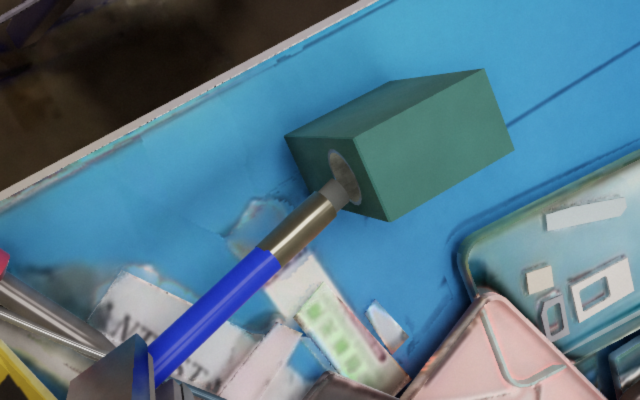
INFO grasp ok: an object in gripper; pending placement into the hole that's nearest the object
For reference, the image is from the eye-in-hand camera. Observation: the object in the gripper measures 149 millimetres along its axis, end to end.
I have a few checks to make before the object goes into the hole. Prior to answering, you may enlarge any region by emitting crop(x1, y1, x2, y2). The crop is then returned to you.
crop(180, 100, 390, 310)
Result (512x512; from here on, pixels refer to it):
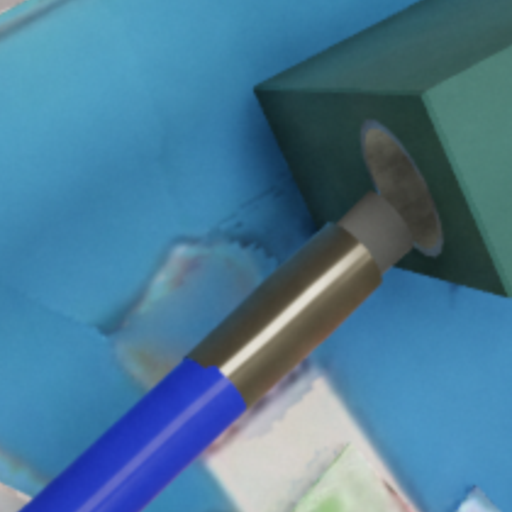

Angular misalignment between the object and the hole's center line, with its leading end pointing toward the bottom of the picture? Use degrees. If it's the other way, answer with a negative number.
-13

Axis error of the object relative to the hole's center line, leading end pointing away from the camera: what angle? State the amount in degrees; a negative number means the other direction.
4

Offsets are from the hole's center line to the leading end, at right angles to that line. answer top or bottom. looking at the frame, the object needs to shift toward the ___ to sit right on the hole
top

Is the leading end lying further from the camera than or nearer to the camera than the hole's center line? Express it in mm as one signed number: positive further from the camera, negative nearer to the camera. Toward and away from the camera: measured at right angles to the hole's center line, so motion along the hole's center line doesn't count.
-0.5

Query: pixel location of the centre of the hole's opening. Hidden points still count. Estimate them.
[400, 188]

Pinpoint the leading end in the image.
[390, 219]

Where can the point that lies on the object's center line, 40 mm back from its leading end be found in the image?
[129, 465]

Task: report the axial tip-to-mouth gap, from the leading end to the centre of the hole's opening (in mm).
3.0 mm

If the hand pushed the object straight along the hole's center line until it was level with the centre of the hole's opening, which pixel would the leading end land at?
[412, 207]

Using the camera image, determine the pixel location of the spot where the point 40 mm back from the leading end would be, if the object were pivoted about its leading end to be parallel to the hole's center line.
[74, 395]

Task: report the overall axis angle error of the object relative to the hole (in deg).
14°

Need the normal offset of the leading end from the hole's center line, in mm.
2.5 mm
